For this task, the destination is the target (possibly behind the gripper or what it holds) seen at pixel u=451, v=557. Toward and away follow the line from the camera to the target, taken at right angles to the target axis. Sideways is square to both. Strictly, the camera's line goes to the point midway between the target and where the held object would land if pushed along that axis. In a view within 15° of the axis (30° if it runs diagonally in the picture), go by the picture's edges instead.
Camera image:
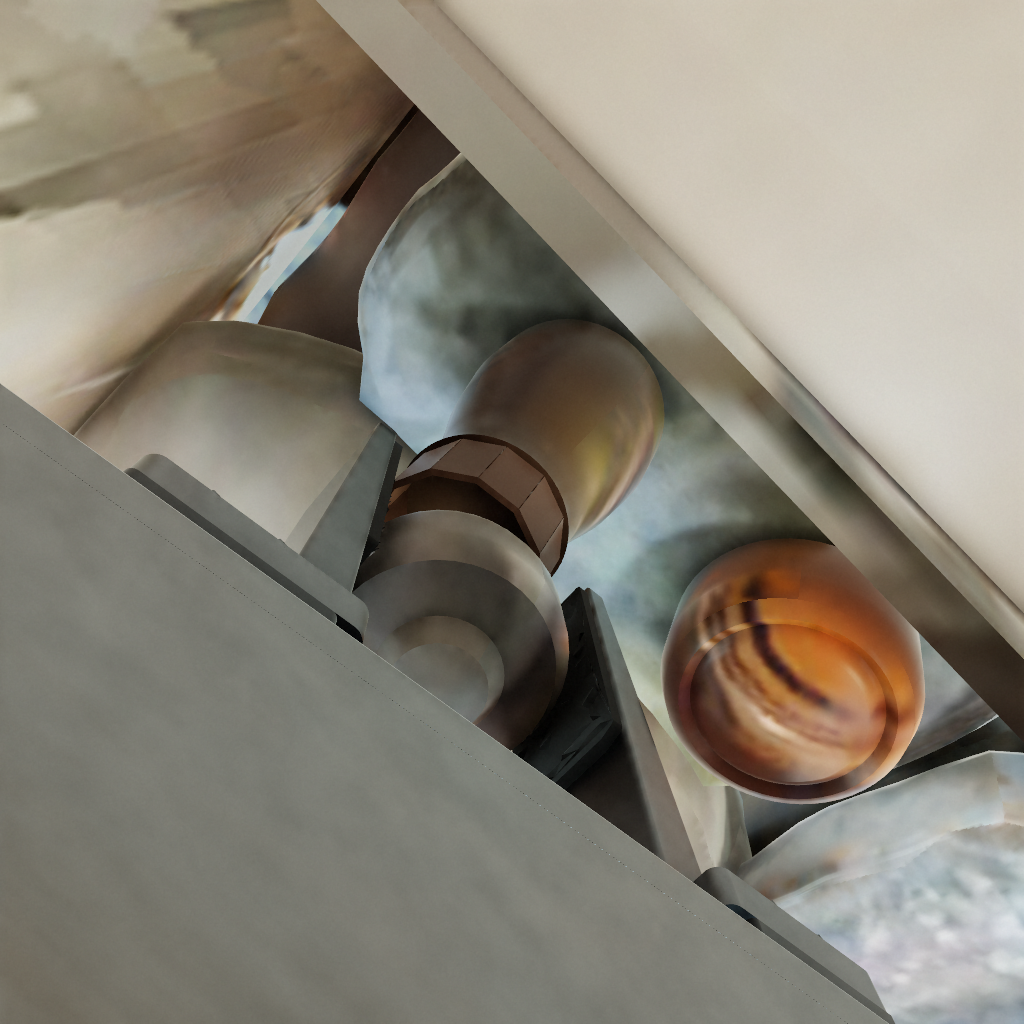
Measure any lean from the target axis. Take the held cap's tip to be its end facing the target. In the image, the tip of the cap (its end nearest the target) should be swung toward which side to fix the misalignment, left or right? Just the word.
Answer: right

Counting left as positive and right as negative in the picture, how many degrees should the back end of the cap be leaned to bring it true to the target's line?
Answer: 13°

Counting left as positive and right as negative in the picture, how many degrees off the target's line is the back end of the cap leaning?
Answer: -13°

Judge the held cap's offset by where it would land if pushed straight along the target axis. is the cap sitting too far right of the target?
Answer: yes

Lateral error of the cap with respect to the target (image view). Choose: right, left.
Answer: Right

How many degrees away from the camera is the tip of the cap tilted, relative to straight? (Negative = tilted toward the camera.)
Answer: 17°
